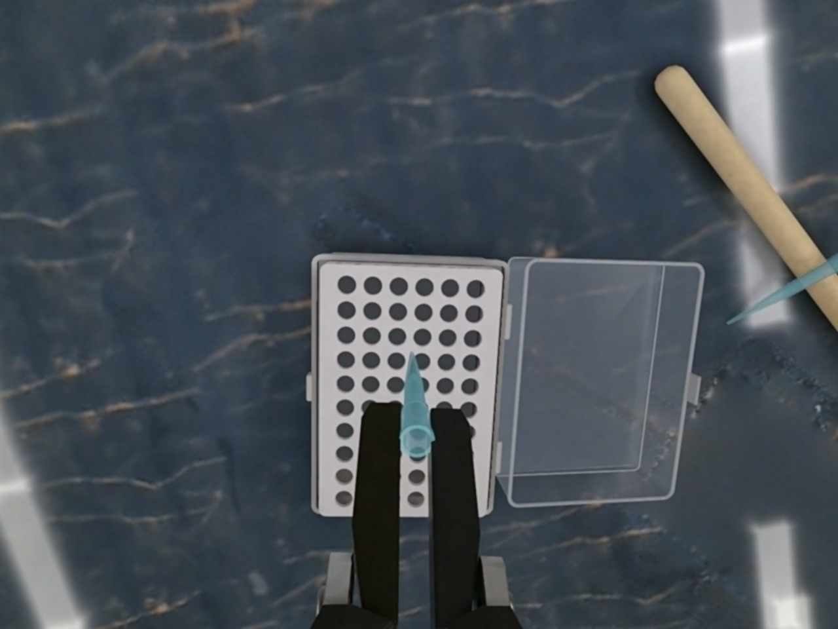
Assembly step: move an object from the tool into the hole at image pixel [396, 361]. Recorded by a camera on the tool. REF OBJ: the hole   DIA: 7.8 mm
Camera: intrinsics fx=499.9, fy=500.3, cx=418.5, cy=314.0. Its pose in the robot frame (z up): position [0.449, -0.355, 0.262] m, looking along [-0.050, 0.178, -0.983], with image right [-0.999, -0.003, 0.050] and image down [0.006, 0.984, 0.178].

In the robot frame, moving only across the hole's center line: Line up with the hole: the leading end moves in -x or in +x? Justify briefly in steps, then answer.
Move right ≈ -6.1 mm, along [-1.00, 0.00, 0.00]
Move down in the image ≈ 6.5 mm, along [0.00, 1.00, 0.00]
x: -6.1 × -1.0 + 6.5 × 0.0 = 6.1 mm
Answer: +x
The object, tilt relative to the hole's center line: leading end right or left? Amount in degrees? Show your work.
Leading end at (411, 353)
50 mm back along its center line: (415, 408)
If it were straight, that would be at (417, 395)
The difference has a component of 2.8 px left
At about 3.35 px/mm, that's 2.8 / 3.35 = 0.8 mm
Its tail end leans asin(0.8 / 50) = 1° that way, so its leading end points right
Answer: right, 1°
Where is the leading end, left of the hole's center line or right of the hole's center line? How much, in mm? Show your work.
Leading end at (411, 353), hole at (396, 361)
Gap along the axis ≈ 11.6 mm
Pushed straight in, it lands at (410, 346)
Its miss has a component of 14.5 px right
Scale that way ≈ 2.39 px/mm
Offset = 14.5 / 2.39 = 6.1 mm
Answer: right, 6.1 mm
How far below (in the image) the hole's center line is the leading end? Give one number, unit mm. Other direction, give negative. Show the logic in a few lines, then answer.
Leading end at (411, 353), hole at (396, 361)
Gap along the axis ≈ 11.6 mm
Pushed straight in, it lands at (410, 346)
Its miss has a component of 15.1 px up in the image
Scale that way ≈ 2.32 px/mm
Offset = 15.1 / 2.32 = 6.5 mm
Answer: -6.5
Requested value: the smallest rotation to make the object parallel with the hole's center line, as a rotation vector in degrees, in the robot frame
[5, -1, 0]
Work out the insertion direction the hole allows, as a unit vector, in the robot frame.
[0.00, 0.00, -1.00]
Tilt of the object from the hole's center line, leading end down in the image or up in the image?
up
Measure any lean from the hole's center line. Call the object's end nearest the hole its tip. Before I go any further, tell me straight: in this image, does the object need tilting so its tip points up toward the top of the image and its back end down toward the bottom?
No
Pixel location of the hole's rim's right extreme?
(405, 361)
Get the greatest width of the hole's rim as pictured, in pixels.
18 px
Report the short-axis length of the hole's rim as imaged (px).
18 px
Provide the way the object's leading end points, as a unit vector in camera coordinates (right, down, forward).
[-0.03, -0.25, 0.97]
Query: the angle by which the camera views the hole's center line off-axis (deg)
16°
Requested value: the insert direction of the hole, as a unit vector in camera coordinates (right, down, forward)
[-0.05, -0.18, 0.98]
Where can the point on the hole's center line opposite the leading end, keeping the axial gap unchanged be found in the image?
(396, 369)
